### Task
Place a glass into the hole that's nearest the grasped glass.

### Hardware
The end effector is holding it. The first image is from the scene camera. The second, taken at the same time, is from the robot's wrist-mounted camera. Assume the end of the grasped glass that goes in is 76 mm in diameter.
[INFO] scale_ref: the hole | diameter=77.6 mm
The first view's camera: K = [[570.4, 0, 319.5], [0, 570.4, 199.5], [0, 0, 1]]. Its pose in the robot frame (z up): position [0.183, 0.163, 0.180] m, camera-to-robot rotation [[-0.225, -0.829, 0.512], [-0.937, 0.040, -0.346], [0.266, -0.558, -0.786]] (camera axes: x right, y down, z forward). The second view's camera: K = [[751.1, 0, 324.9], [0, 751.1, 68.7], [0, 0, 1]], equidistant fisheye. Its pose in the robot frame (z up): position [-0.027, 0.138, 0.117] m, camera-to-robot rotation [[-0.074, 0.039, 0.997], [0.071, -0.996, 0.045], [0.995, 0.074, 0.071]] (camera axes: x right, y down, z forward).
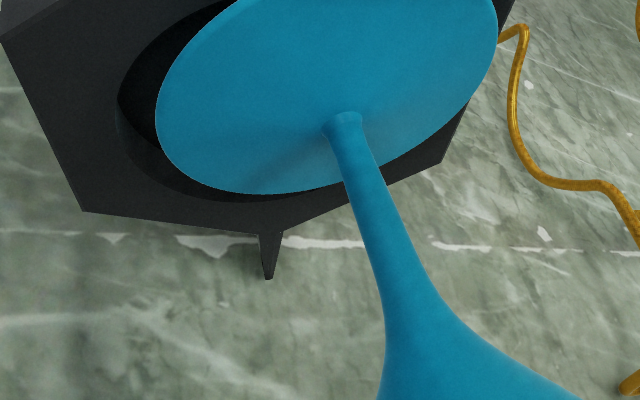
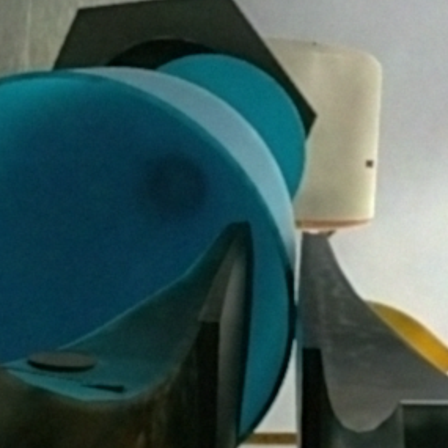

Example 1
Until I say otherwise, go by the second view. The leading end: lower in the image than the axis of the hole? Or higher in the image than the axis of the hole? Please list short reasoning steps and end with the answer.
Leading end at [209, 151], hole at [164, 131]
Gap along the axis ≈ 11.3 mm
Pushed straight in, it lands at [211, 149]
Its miss has a component of 17.9 px toward the bottom of the picture
Scale that way ≈ 2.46 px/mm
Offset = 17.9 / 2.46 = 7.3 mm
Answer: lower
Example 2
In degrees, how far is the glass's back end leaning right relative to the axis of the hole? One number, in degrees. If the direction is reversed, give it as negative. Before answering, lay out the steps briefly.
Leading end at [209, 151]
50 mm back along its center line: [184, 177]
If it were straight, that would be at [196, 162]
The difference has a component of 12.7 px left
At about 3.05 px/mm, that's 12.7 / 3.05 = 4.2 mm
Its back end leans asin(4.2 / 50) = 5° that way, so its leading end points right
Answer: -5
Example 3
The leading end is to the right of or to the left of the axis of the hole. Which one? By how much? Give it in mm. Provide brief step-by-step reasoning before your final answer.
Leading end at [209, 151], hole at [164, 131]
Gap along the axis ≈ 11.3 mm
Pushed straight in, it lands at [211, 149]
Its miss has a component of 46.9 px right
Scale that way ≈ 2.44 px/mm
Offset = 46.9 / 2.44 = 19.2 mm
Answer: right, 19.2 mm
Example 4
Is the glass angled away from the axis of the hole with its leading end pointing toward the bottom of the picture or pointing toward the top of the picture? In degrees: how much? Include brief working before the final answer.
Leading end at [209, 151]
50 mm back along its center line: [184, 177]
If it were straight, that would be at [196, 162]
The difference has a component of 14.8 px toward the bottom of the picture
At about 3.06 px/mm, that's 14.8 / 3.06 = 4.8 mm
Its back end leans asin(4.8 / 50) = 6° that way, so its leading end points toward the top of the picture
Answer: up, 6 degrees
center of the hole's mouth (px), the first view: [276, 117]
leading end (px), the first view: [330, 96]
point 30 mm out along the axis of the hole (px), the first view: [301, 217]
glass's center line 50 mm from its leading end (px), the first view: [413, 309]
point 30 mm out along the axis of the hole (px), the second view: [153, 135]
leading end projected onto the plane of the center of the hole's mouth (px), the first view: [319, 61]
